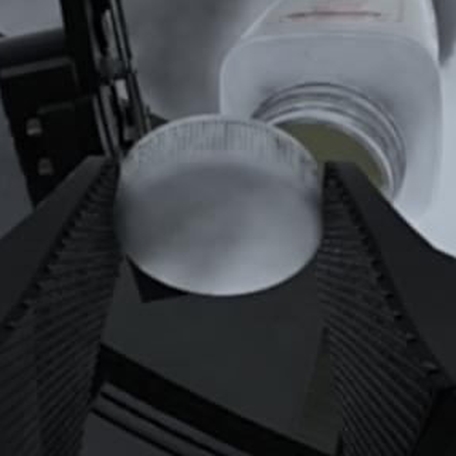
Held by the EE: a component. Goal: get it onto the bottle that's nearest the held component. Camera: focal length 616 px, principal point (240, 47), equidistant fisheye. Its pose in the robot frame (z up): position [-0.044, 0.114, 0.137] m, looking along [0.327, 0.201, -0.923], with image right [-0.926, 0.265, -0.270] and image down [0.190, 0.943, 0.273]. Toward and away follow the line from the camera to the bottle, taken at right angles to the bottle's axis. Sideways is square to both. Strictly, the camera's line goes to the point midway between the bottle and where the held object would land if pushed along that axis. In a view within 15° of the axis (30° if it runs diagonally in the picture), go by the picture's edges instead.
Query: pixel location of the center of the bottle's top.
(311, 192)

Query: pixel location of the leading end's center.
(220, 193)

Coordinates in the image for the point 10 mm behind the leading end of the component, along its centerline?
(218, 231)

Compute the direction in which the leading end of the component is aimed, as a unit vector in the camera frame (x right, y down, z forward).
[0.00, -0.52, 0.85]

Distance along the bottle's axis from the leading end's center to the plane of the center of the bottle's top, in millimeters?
16.3 mm

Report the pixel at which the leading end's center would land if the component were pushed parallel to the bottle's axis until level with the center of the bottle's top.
(242, 157)

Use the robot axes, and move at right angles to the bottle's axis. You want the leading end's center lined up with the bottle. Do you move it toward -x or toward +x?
-x

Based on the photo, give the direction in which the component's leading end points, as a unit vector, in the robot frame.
[0.18, -0.32, -0.93]

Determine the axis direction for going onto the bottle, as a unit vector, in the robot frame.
[0.00, 0.00, -1.00]

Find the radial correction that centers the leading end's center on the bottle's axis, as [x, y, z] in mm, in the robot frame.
[-13.2, 10.5, 0.0]

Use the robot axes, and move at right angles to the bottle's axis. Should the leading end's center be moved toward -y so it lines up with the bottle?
no

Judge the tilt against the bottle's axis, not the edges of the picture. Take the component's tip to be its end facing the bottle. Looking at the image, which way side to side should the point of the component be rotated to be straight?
Right

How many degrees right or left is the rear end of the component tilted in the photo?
19° right.

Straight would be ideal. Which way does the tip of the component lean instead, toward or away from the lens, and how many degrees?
Toward the lens, 9°
